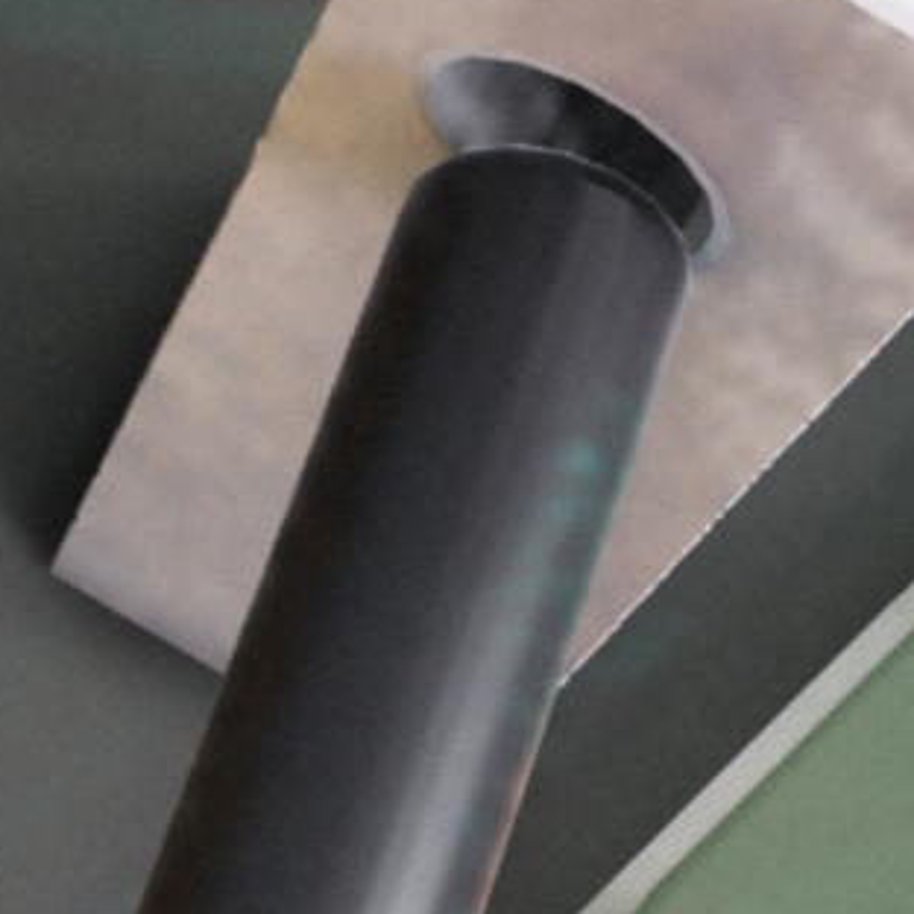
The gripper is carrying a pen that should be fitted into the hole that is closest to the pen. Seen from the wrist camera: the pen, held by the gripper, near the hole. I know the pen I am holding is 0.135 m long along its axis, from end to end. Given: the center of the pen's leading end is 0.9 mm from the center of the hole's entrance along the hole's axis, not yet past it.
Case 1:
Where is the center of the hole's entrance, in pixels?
(569, 160)
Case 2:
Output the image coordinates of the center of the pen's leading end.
(560, 209)
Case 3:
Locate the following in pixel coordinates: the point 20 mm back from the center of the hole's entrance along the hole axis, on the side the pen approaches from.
(311, 608)
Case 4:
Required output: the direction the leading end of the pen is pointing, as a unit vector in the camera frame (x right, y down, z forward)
[0.31, -0.81, 0.50]
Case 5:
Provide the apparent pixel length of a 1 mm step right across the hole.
27.4
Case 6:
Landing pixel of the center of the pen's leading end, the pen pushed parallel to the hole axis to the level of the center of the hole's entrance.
(571, 190)
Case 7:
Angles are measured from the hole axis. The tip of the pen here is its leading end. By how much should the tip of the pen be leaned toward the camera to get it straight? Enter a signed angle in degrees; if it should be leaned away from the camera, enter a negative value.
6°
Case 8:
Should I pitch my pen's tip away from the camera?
No.
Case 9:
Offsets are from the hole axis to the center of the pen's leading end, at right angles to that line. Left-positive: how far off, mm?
-1 mm
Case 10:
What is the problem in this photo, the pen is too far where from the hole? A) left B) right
B
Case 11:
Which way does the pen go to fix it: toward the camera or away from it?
Toward the camera, 2 mm.
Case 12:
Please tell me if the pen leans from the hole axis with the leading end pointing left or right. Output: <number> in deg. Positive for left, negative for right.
9
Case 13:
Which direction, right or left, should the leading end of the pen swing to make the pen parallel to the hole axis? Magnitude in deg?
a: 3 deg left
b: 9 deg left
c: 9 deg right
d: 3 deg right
c
